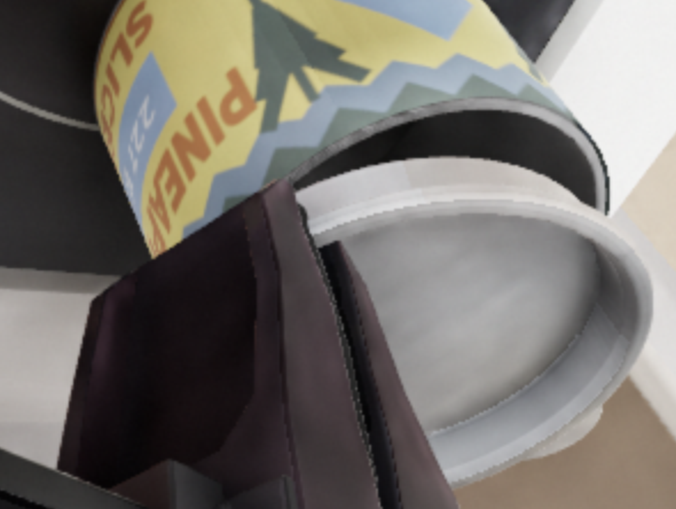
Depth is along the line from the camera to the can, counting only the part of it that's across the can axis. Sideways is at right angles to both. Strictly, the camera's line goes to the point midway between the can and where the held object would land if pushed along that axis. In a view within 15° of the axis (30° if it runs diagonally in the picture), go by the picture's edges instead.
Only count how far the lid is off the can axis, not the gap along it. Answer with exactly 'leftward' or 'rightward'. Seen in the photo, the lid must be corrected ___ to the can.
rightward

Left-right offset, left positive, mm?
4.7 mm

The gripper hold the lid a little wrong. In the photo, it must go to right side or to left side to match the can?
Right side

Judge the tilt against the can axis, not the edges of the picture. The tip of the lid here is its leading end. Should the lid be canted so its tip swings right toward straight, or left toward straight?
Left

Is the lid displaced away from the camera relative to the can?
No
